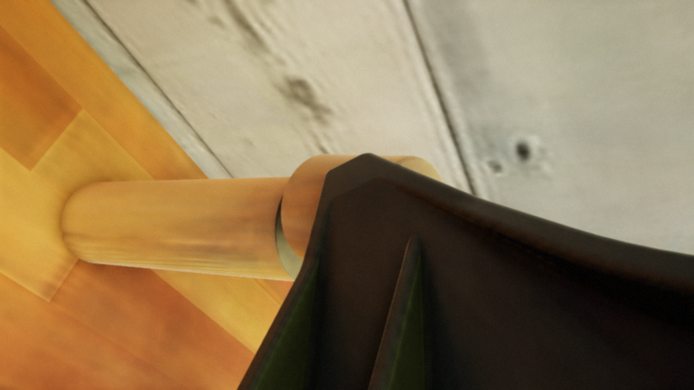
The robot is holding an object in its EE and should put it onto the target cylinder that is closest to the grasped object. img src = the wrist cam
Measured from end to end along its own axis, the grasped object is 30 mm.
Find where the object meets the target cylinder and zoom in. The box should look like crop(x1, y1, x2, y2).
crop(150, 80, 410, 340)
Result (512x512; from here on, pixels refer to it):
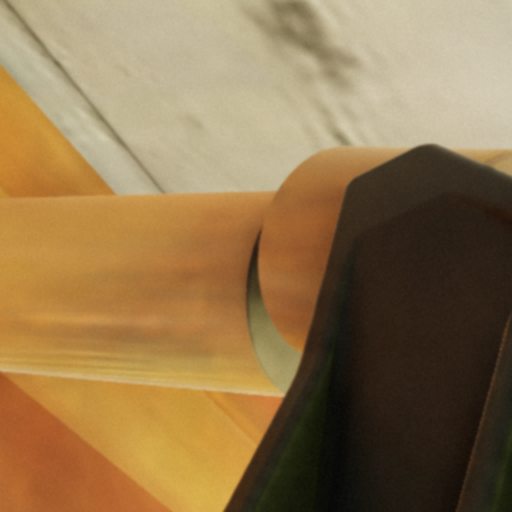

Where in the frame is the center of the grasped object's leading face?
(345, 254)

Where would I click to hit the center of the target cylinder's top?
(310, 293)

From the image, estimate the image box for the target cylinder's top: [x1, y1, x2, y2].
[248, 190, 363, 398]

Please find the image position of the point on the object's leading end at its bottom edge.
(336, 362)

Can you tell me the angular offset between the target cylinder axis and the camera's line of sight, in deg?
57

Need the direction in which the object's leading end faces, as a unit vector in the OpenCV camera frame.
[-0.69, -0.07, 0.72]

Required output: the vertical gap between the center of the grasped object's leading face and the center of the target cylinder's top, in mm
9.4

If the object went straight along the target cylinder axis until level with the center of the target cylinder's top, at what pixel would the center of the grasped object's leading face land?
(287, 254)

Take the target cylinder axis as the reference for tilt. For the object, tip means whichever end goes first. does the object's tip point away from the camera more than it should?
yes

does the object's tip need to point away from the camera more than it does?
no

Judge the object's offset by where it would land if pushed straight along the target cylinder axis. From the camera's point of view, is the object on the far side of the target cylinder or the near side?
The near side

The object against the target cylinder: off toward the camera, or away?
toward the camera

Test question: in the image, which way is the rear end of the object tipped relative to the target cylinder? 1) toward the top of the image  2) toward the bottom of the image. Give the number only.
2
